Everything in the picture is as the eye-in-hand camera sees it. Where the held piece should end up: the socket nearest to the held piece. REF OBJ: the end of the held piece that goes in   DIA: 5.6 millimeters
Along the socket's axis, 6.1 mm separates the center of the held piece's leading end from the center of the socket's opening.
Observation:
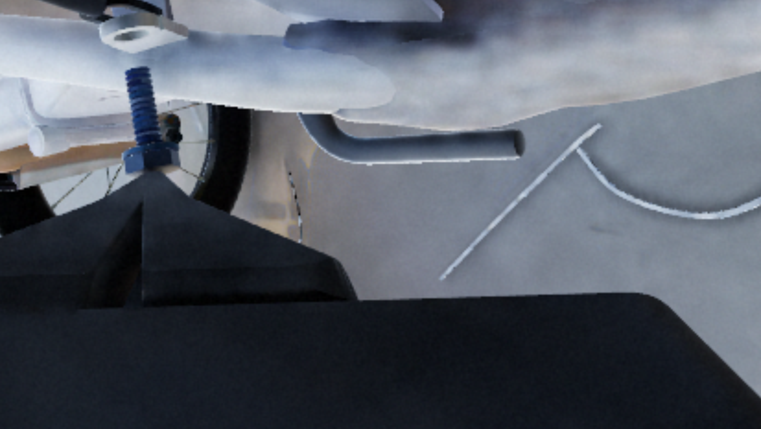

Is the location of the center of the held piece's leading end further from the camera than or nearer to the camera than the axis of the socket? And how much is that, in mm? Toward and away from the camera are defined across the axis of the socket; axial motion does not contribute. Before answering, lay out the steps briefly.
Leading end at (137, 71), socket at (131, 35)
Gap along the axis ≈ 6.1 mm
Pushed straight in, it lands at (132, 43)
Its miss has a component of 8.1 px further from the camera
Scale that way ≈ 1.27 px/mm
Offset = 8.1 / 1.27 = 6.4 mm
Answer: 6.4 mm further
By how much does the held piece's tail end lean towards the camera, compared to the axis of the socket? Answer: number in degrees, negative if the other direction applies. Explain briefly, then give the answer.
If it were straight, the held piece would be seen about 78° from end-on
It's seen about 71° from end-on
Its tail end leans 78 - 71 = 7° nearer to the camera, so its leading end points further from the camera
Answer: 7
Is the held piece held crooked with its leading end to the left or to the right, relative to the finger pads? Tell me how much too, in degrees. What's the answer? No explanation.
8° left
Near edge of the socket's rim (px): (130, 30)
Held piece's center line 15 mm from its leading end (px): (148, 140)
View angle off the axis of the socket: 75°
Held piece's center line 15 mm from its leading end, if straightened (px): (149, 141)
